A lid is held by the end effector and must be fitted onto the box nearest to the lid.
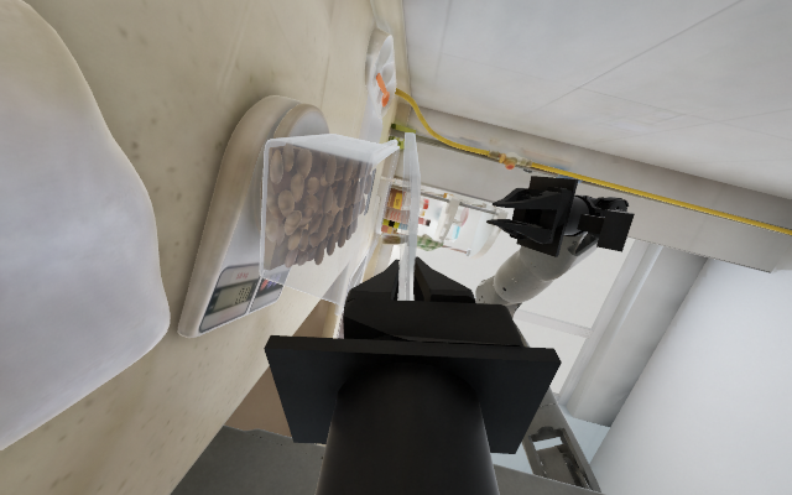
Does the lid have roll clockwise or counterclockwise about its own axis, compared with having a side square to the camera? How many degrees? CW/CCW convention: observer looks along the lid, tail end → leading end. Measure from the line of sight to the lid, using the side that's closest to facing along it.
26° counterclockwise
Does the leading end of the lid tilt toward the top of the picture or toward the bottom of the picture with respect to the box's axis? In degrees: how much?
13° down
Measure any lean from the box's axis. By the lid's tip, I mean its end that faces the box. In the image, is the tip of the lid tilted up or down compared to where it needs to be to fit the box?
down
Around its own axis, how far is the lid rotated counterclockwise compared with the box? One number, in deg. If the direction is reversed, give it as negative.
+7
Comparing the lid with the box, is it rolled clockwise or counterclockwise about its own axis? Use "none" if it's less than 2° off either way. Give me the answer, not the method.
counterclockwise
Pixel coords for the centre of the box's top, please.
(377, 215)
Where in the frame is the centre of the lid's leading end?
(401, 219)
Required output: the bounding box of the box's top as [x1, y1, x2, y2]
[344, 145, 400, 314]
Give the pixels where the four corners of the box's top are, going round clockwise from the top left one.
(375, 162), (400, 145), (378, 240), (344, 314)
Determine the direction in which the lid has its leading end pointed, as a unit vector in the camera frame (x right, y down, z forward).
[-1.00, -0.04, 0.02]
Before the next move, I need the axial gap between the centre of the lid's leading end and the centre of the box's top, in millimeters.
23.9
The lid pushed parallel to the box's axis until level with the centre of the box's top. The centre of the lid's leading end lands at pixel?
(376, 213)
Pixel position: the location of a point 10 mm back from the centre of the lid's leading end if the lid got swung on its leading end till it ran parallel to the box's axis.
(412, 222)
